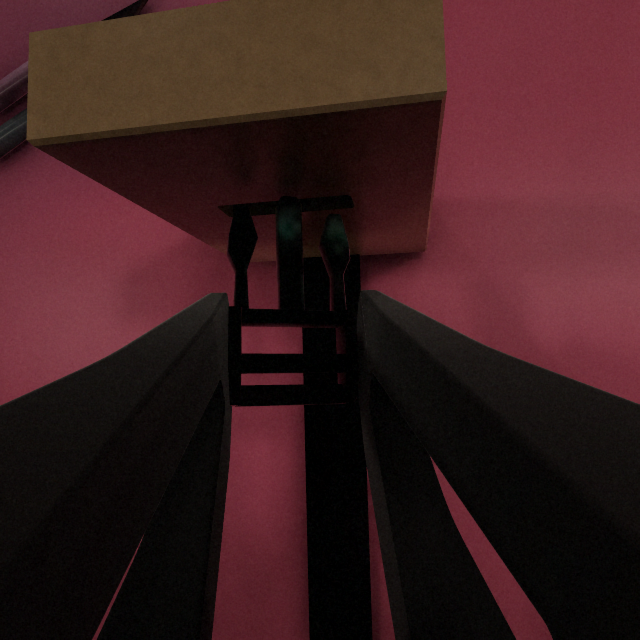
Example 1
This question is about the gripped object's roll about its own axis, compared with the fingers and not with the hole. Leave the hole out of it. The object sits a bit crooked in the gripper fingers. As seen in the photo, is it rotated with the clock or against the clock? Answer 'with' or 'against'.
with

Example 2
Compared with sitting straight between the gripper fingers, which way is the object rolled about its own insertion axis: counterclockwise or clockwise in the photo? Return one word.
clockwise

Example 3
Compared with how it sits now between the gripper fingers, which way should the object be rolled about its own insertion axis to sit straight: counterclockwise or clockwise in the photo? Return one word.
counterclockwise

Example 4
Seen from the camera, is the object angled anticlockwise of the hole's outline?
No

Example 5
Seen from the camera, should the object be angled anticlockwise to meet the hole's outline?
Yes

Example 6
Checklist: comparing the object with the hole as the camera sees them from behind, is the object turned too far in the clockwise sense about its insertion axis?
Yes

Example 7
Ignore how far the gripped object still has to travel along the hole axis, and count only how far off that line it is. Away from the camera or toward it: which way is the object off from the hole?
toward

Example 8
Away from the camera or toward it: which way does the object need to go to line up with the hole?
away

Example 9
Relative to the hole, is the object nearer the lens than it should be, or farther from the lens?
Nearer

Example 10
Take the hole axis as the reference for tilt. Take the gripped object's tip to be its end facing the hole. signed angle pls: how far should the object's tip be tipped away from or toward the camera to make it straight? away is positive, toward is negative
-7°
